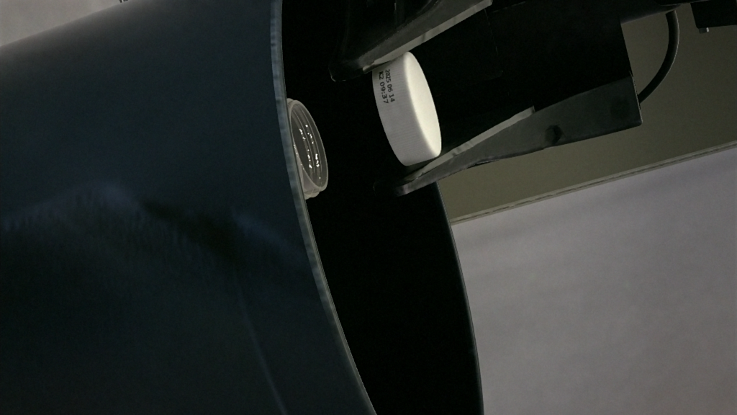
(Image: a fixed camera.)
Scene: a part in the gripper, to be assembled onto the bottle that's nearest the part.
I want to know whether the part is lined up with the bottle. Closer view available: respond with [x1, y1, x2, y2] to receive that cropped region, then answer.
[250, 30, 470, 250]
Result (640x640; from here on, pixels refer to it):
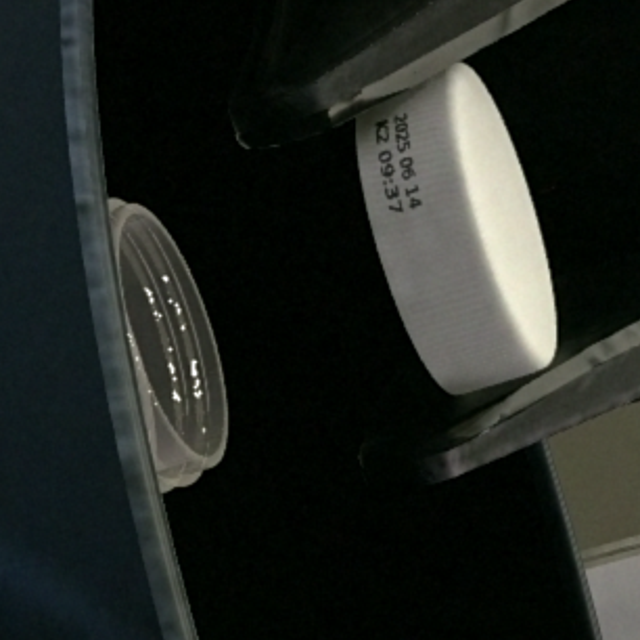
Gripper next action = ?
Shift the part 0.21 cm down in the image and 0.45 cm closer to the camera. Then guide it straight on.
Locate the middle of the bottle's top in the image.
(174, 334)
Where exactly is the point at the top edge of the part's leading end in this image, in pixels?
(367, 87)
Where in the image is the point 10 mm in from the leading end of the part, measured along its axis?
(488, 219)
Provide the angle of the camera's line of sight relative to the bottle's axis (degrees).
73.0 deg
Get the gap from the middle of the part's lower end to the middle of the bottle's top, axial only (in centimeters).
3.21 cm
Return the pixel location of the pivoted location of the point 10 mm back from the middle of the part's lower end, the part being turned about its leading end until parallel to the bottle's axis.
(489, 218)
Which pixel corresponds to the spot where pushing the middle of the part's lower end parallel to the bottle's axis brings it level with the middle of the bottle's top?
(179, 316)
